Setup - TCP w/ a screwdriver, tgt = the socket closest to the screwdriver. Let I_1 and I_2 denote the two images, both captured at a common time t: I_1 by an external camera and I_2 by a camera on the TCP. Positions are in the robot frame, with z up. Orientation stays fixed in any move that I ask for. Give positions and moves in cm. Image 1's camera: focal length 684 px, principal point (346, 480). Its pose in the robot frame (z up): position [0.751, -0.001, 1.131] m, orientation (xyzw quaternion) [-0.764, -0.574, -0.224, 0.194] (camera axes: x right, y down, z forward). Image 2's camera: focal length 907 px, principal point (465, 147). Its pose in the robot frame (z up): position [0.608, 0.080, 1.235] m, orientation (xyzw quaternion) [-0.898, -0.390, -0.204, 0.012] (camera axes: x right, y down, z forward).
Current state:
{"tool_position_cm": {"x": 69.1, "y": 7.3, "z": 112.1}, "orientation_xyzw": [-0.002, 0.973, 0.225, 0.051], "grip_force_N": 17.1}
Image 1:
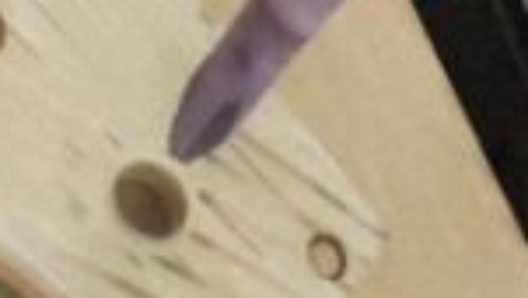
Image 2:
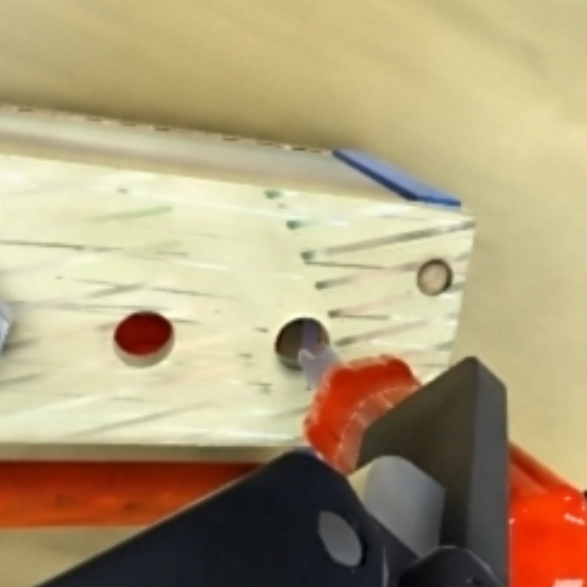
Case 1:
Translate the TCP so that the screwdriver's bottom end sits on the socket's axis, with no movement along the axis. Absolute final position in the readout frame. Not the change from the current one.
{"x": 69.4, "y": 7.2, "z": 112.1}
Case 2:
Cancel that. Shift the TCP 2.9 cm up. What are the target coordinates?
{"x": 69.1, "y": 7.3, "z": 115.0}
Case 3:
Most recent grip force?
17.1 N
